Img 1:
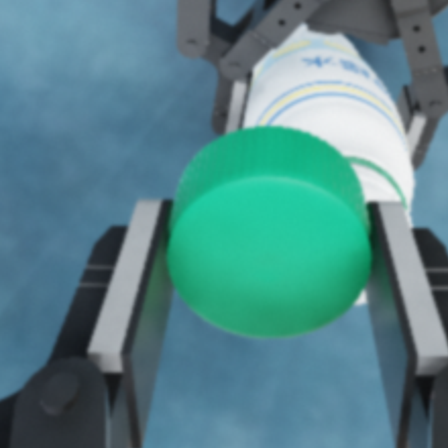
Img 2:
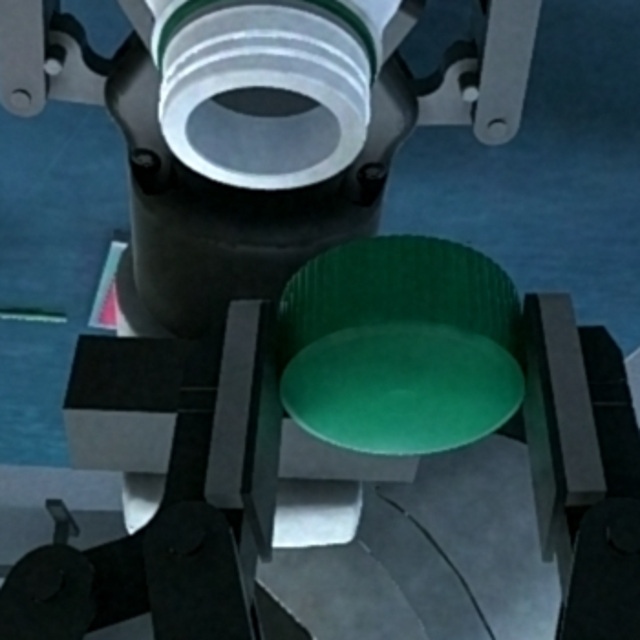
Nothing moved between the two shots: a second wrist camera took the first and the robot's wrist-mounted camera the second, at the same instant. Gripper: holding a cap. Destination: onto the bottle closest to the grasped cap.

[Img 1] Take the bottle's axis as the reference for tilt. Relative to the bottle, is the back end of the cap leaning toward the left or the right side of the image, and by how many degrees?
Toward the left side, 2 degrees
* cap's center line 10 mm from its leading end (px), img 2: (400, 361)
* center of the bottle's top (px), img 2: (264, 135)
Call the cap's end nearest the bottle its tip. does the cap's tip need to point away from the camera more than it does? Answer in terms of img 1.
yes
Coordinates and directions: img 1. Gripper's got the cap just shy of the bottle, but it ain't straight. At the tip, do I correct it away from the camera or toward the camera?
Away
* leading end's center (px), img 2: (398, 314)
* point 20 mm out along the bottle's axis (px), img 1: (361, 292)
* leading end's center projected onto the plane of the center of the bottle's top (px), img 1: (269, 165)
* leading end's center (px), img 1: (269, 206)
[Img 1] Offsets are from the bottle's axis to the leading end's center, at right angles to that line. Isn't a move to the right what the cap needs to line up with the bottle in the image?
Yes
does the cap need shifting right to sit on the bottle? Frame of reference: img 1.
yes
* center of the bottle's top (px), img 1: (349, 246)
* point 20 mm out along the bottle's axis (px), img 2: (259, 240)
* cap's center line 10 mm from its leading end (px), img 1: (269, 238)
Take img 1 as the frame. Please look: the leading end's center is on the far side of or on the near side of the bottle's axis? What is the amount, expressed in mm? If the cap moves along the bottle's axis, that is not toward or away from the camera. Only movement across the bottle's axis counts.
25.4 mm to the near side
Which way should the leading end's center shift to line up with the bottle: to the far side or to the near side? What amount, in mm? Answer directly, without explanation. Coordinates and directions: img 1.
25.4 mm to the far side
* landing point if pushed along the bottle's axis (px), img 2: (396, 200)
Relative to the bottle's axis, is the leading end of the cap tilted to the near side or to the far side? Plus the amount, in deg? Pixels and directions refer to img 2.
13° to the far side
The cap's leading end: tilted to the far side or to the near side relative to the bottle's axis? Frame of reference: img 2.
far side
